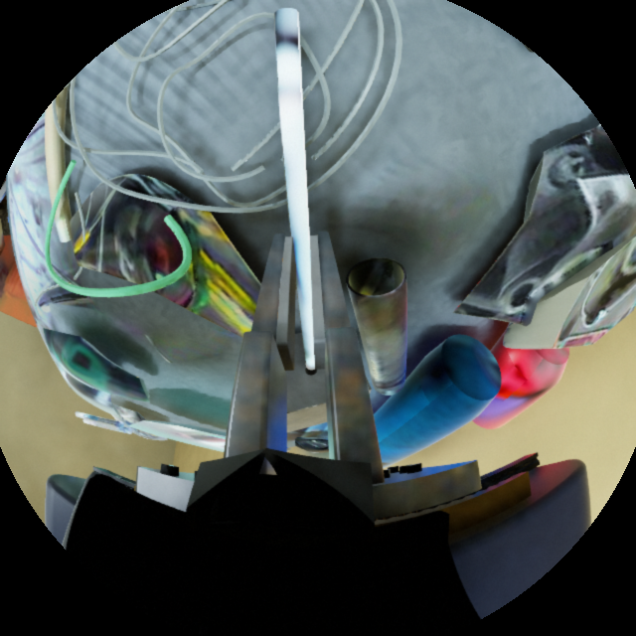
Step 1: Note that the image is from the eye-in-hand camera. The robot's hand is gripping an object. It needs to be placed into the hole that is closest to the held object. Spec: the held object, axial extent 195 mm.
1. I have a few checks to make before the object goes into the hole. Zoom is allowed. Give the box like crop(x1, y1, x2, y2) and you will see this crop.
crop(280, 310, 380, 410)
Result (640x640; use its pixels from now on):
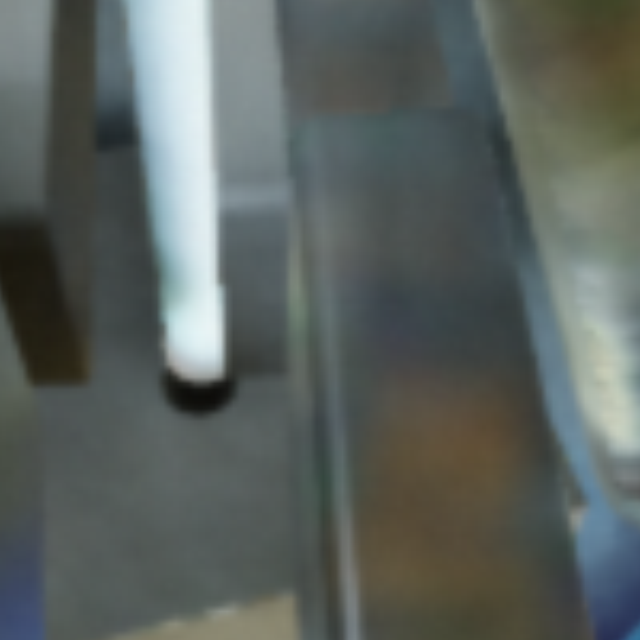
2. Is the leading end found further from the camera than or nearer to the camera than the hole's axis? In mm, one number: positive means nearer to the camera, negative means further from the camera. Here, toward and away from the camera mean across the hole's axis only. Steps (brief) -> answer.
Leading end at x=202, y=356, hole at x=199, y=382
Gap along the axis ≈ 0.3 mm
Pushed straight in, it lands at x=202, y=357
Its miss has a component of 24.5 px further from the camera
Scale that way ≈ 7.54 px/mm
Offset = 24.5 / 7.54 = 3.2 mm
Final answer: -3.2
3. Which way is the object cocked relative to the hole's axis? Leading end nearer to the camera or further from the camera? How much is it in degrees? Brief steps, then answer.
Leading end at x=202, y=356
50 mm back along its center line: x=173, y=59
If it were straight, that would be at x=189, y=62
The difference has a component of 3.5 px further from the camera
At about 8.42 px/mm, that's 3.5 / 8.42 = 0.4 mm
Its back end leans asin(0.4 / 50) = 0° that way
Final answer: 0°
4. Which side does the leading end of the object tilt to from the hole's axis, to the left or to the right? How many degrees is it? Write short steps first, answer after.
Leading end at x=202, y=356
50 mm back along its center line: x=173, y=59
If it were straight, that would be at x=189, y=62
The difference has a component of 15.6 px to the left
At about 11.47 px/mm, that's 15.6 / 11.47 = 1.4 mm
Its back end leans asin(1.4 / 50) = 2° that way, so its leading end points to the right
Final answer: 2° right
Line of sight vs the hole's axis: 30°
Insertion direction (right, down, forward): [0.00, 0.68, 0.74]
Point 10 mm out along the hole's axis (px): x=196, y=336
